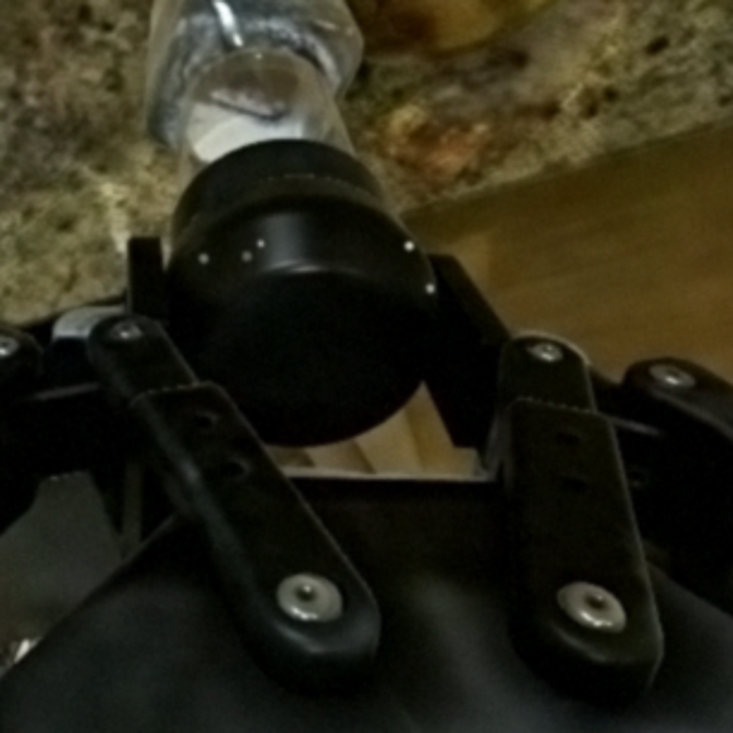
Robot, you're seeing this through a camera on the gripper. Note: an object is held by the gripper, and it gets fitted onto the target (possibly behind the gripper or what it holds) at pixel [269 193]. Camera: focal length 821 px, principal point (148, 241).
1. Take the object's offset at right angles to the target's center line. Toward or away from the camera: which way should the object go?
Away from the camera
